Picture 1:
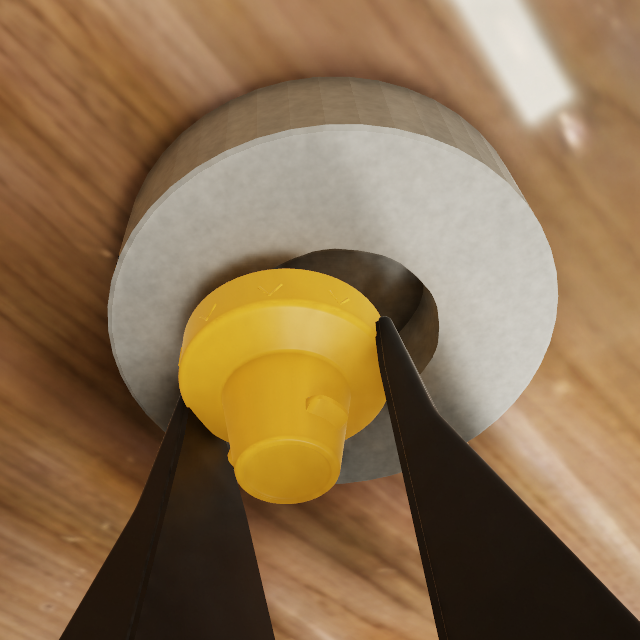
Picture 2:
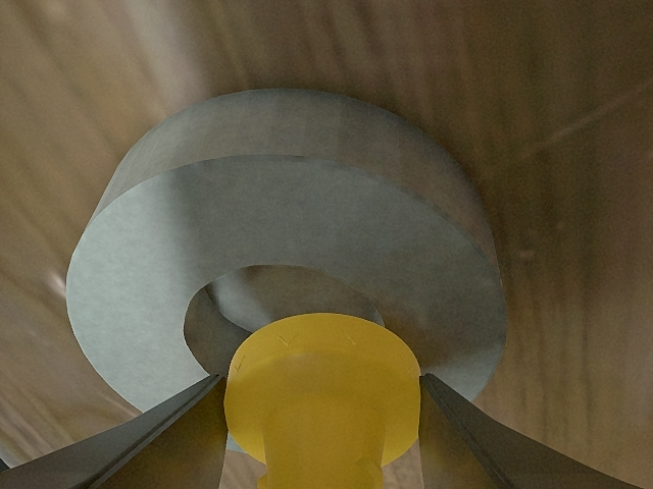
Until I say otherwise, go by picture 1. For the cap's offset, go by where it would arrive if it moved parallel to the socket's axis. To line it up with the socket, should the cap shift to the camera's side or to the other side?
the other side

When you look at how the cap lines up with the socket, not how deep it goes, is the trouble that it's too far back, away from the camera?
No

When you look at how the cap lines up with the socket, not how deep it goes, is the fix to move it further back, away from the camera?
Yes

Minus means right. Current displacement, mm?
10 mm

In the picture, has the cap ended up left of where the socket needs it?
Yes

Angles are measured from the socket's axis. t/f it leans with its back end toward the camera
false

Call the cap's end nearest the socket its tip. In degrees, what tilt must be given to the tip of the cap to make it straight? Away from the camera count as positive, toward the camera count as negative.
+3°
